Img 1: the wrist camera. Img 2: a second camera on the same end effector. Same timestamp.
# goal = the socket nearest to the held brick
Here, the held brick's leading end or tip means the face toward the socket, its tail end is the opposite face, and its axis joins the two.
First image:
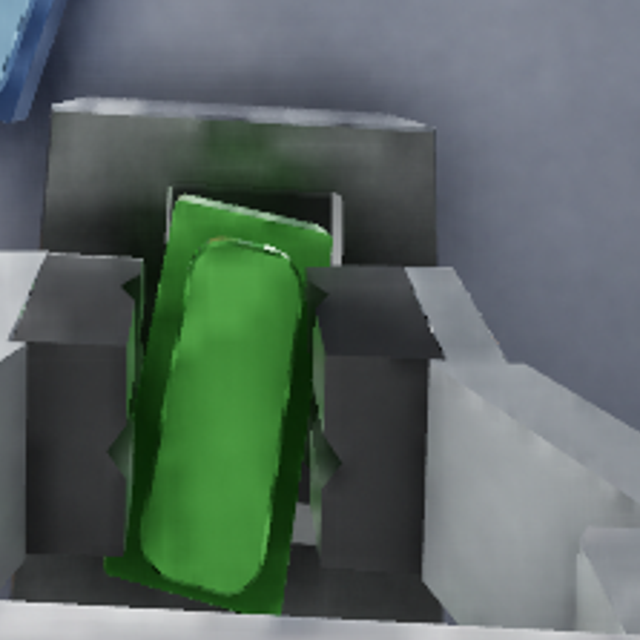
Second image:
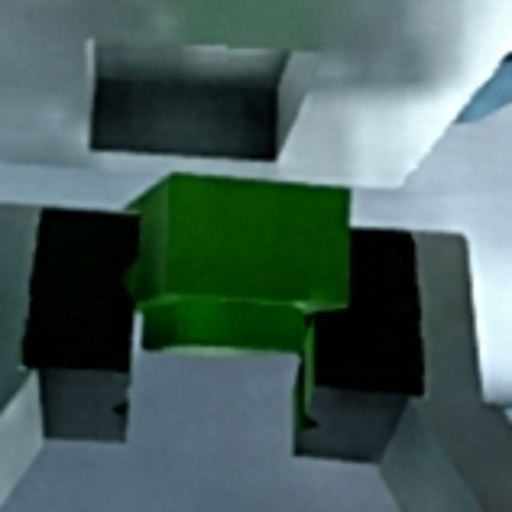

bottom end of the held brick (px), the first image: (223, 369)
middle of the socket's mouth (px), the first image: (250, 355)
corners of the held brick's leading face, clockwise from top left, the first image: (179, 192), (323, 225), (273, 570), (113, 526)
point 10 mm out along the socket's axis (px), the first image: (254, 389)
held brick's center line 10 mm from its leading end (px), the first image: (224, 395)
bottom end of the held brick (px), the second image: (221, 201)
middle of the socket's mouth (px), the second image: (192, 108)
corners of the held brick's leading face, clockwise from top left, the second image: (113, 213), (171, 170), (354, 186), (260, 225)
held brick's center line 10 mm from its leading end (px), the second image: (217, 307)
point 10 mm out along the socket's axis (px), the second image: (188, 208)
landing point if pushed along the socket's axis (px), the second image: (224, 114)
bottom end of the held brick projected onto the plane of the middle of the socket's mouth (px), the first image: (222, 341)
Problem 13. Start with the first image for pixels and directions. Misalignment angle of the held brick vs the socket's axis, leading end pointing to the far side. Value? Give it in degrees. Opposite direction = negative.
6
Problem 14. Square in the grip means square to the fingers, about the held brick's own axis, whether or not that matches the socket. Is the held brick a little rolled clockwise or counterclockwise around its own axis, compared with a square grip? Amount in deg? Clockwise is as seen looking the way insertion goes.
10° clockwise
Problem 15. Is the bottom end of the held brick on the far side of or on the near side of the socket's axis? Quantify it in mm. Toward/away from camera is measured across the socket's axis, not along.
1.6 mm to the near side
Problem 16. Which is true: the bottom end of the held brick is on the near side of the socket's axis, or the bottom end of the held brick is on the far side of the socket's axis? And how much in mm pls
1.6 mm to the near side
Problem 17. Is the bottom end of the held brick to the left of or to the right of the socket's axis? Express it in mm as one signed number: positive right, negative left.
-3.0
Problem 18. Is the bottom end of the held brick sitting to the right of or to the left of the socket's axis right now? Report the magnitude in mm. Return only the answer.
3.0 mm left
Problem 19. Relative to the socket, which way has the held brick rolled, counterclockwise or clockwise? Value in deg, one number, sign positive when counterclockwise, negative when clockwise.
-9
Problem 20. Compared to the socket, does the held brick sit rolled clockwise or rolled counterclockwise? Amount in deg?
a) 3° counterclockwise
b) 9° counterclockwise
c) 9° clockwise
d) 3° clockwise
c
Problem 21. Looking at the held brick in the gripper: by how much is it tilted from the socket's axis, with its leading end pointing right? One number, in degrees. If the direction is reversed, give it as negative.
-1
